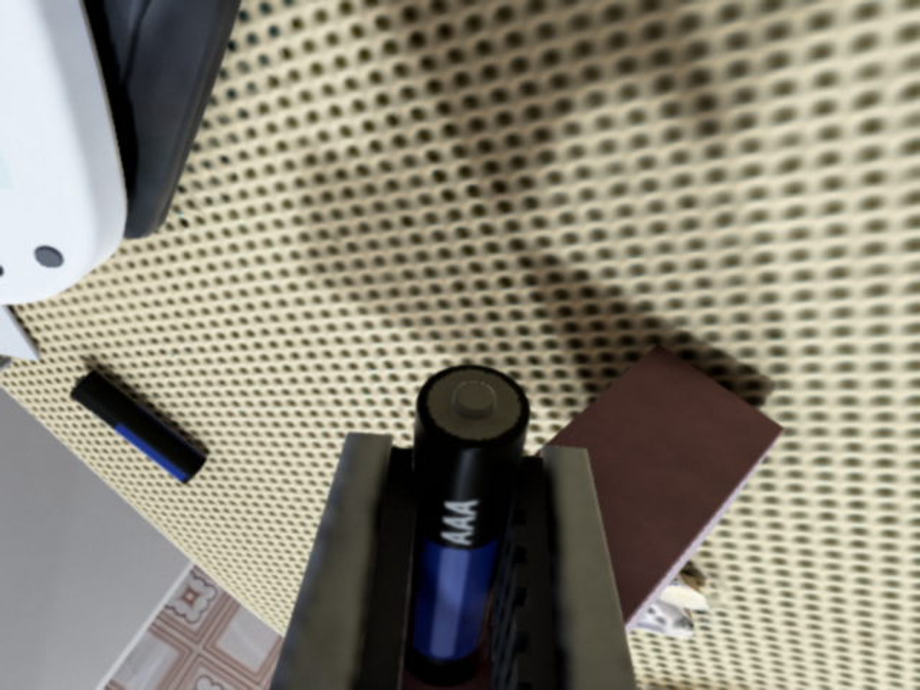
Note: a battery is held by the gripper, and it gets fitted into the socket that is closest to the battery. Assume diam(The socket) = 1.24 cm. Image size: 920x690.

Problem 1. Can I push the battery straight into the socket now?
No. Tilt the battery's rear end 4 deg right, pivoting on its leading end. Then push it straight in.
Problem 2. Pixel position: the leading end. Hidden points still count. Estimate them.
(443, 627)
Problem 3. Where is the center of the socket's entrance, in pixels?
(442, 638)
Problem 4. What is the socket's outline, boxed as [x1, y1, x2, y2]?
[395, 593, 489, 686]
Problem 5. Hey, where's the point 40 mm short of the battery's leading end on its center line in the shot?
(470, 426)
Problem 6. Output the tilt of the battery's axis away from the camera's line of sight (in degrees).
27 deg
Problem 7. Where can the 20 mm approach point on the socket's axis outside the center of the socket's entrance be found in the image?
(464, 564)
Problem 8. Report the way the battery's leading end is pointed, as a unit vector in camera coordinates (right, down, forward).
[-0.08, 0.72, 0.69]
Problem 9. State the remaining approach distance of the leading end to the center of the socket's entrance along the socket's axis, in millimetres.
2.9 mm
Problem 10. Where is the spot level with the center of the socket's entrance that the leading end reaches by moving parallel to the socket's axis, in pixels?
(441, 637)
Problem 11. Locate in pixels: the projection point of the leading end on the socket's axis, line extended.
(445, 628)
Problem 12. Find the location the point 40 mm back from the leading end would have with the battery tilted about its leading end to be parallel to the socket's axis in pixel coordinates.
(498, 442)
